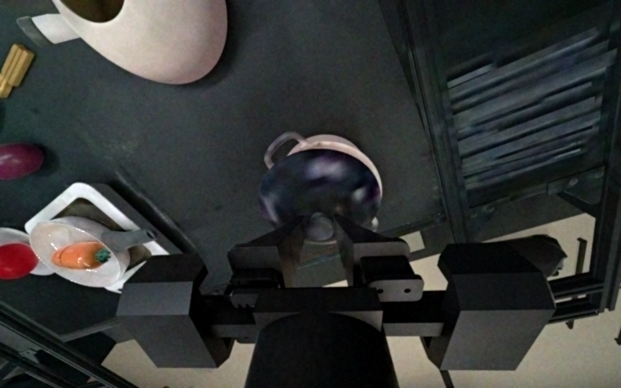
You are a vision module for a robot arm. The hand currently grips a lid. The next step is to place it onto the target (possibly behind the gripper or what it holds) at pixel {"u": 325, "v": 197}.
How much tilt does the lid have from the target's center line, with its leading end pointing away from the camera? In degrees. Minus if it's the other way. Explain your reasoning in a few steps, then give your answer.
Leading end at (319, 203)
30 mm back along its center line: (319, 226)
If it were straight, that would be at (318, 221)
The difference has a component of 5.2 px away from the camera
At about 0.99 px/mm, that's 5.2 / 0.99 = 5.3 mm
Its back end leans asin(5.3 / 30) = 10° that way, so its leading end points toward the camera
So: -10
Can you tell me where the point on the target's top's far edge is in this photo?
(324, 241)
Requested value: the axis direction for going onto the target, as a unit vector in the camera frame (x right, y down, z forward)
[0.05, -0.46, 0.89]
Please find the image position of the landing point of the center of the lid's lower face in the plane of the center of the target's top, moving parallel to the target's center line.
(319, 197)
